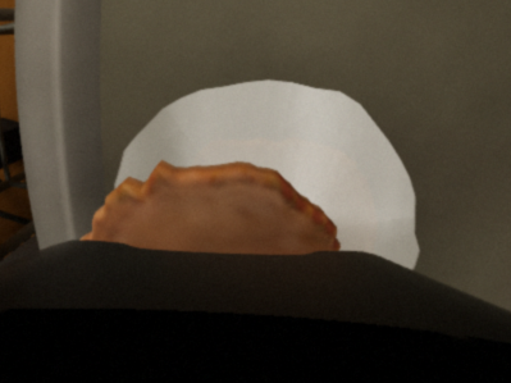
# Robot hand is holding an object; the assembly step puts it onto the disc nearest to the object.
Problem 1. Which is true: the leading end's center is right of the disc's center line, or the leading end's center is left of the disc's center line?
Left

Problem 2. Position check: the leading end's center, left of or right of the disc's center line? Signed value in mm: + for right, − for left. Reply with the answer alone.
-17.0

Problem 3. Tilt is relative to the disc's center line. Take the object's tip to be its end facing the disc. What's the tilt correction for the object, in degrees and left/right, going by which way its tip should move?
15.6° right

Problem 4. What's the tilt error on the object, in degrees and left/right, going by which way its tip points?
15.6° left

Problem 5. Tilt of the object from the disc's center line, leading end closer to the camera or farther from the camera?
Closer

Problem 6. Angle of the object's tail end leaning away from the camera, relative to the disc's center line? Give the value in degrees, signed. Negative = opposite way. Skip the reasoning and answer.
14.3

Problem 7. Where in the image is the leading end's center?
(211, 259)

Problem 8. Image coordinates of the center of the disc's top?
(262, 241)

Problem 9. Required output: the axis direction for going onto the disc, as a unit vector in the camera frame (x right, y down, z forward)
[0.25, -0.34, 0.91]

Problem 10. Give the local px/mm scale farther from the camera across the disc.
2.0

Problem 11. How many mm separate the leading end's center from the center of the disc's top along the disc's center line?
20.9 mm

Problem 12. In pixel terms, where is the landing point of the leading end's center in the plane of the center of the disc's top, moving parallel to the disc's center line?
(223, 231)
